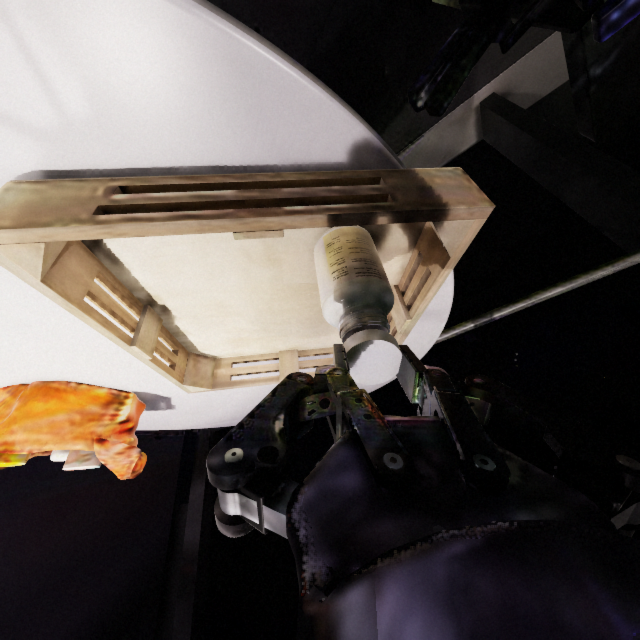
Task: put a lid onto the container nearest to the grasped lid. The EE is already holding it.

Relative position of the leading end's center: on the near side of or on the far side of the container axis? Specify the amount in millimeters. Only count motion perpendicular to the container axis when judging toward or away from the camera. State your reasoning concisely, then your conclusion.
Leading end at (369, 352), container at (365, 336)
Gap along the axis ≈ 12.6 mm
Pushed straight on, it lands at (365, 337)
Its miss has a component of 0.2 px to the far side
Scale that way ≈ 0.63 px/mm
Offset = 0.2 / 0.63 = 0.3 mm
=> far side, 0.3 mm

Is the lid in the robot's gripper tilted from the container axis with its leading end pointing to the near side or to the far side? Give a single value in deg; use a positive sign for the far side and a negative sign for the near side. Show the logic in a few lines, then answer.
If it were straight, the lid would be seen about 67° from end-on
It's seen about 41° from end-on
Its back end leans 67 - 41 = 26° to the near side, so its leading end points to the far side
=> +26

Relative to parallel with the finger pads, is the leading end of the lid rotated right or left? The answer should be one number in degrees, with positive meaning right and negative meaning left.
0
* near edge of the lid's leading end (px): (363, 329)
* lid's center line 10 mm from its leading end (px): (372, 362)
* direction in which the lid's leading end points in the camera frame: [0.01, -0.53, 0.85]
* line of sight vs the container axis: 63°
